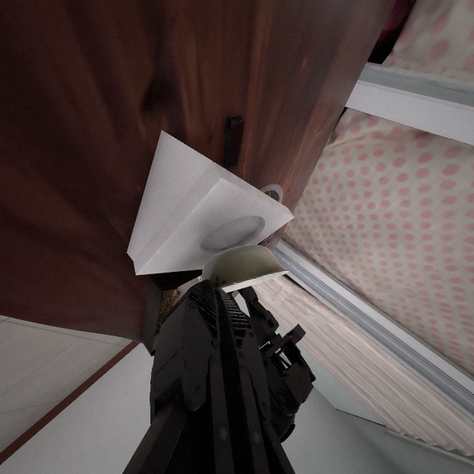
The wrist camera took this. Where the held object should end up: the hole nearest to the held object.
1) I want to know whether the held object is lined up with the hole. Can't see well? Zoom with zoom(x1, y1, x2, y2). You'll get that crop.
zoom(150, 180, 280, 310)
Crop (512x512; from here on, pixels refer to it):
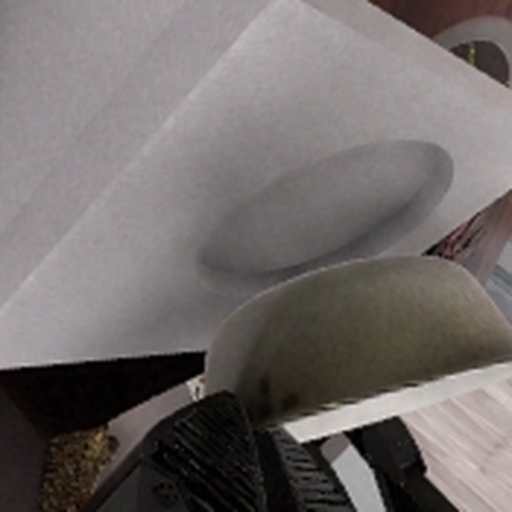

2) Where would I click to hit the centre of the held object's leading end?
[333, 287]

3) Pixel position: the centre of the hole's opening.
[329, 228]

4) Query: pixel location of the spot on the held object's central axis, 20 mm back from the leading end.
[350, 347]

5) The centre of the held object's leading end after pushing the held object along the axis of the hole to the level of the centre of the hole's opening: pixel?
[315, 248]

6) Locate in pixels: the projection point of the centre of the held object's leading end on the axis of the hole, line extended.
[349, 268]

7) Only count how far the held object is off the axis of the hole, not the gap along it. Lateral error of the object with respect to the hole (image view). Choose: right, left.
Left

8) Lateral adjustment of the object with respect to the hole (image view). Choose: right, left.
Right

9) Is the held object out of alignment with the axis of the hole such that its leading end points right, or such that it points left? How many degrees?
9° right

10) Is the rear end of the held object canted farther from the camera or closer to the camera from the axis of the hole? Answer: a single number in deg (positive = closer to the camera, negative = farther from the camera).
-4

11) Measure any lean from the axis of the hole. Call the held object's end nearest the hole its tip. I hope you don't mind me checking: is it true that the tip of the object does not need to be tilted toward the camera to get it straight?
Yes

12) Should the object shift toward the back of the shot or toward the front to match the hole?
Toward the front

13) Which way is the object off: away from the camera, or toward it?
away
